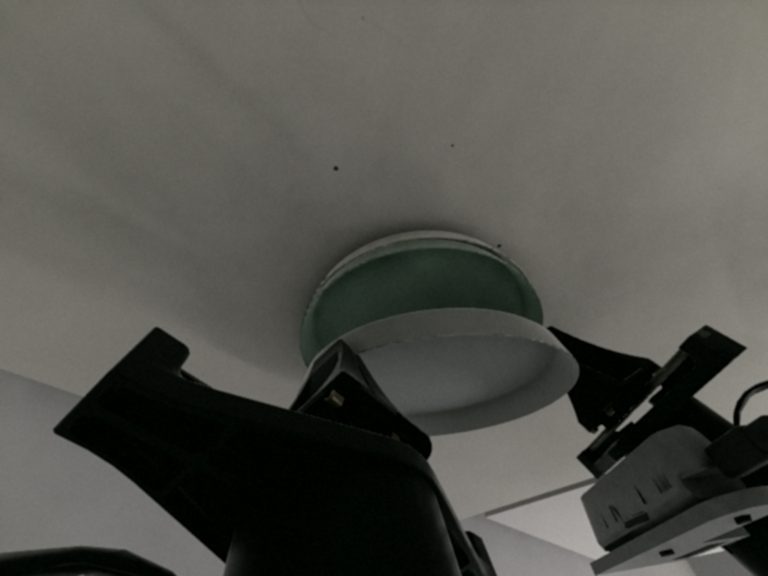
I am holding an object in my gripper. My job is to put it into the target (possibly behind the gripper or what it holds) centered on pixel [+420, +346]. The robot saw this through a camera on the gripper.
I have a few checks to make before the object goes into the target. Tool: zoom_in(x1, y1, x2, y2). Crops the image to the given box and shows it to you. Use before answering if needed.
zoom_in(260, 110, 710, 560)
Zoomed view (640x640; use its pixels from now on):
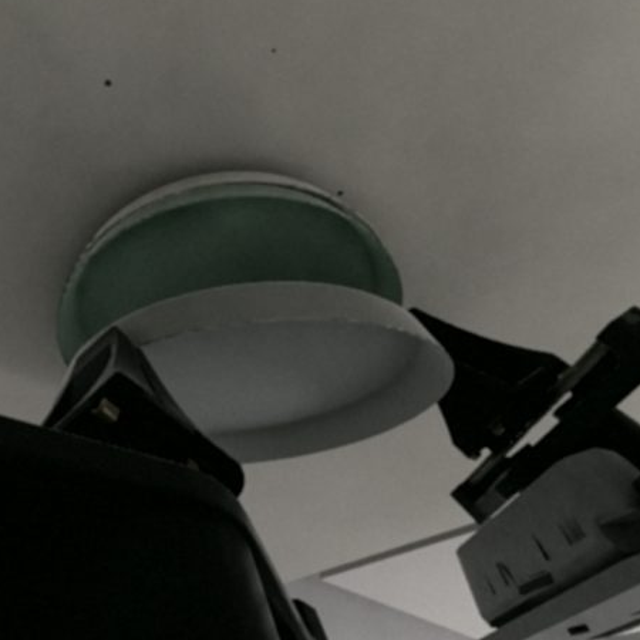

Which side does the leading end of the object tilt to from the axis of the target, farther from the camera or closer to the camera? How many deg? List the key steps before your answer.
If it were straight, the object would be seen about 55° from end-on
It's seen about 67° from end-on
Its rear end leans 67 - 55 = 12° farther from the camera, so its leading end points closer to the camera
Answer: 12° closer

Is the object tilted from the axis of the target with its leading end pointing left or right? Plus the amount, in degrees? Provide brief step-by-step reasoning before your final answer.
Leading end at (241, 372)
20 mm back along its center line: (247, 411)
If it were straight, that would be at (248, 407)
The difference has a component of 1.9 px left
At about 2.08 px/mm, that's 1.9 / 2.08 = 0.9 mm
Its rear end leans asin(0.9 / 20) = 3° that way, so its leading end points right
Answer: 3° right
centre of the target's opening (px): (227, 336)
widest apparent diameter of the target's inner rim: 341 px
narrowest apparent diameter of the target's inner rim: 225 px
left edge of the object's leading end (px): (84, 393)
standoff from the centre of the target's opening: 22.0 mm
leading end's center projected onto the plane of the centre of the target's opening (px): (234, 339)
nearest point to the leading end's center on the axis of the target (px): (234, 370)
